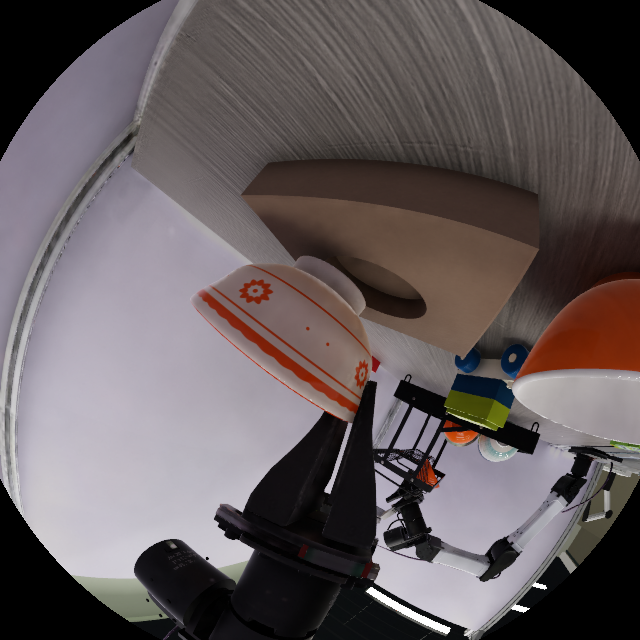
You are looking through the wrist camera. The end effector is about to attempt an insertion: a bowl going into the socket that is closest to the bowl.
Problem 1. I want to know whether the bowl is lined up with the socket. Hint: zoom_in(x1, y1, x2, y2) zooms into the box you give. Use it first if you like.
zoom_in(210, 120, 480, 390)
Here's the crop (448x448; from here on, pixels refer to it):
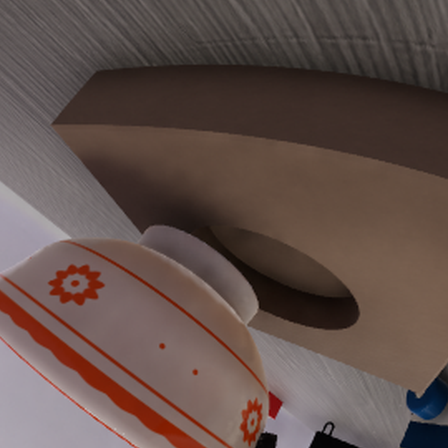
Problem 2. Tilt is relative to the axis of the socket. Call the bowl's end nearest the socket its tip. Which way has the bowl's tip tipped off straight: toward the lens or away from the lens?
Away from the lens, by 2°.
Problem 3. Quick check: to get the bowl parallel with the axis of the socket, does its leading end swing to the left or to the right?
left
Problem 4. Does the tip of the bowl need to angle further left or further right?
Further left
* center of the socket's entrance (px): (270, 283)
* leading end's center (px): (201, 271)
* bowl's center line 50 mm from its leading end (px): (118, 381)
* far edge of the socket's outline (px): (252, 305)
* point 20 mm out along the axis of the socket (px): (248, 329)
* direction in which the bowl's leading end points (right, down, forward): [0.58, -0.79, 0.19]
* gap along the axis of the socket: 9 mm
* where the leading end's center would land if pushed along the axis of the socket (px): (212, 250)
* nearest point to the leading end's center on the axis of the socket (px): (260, 304)
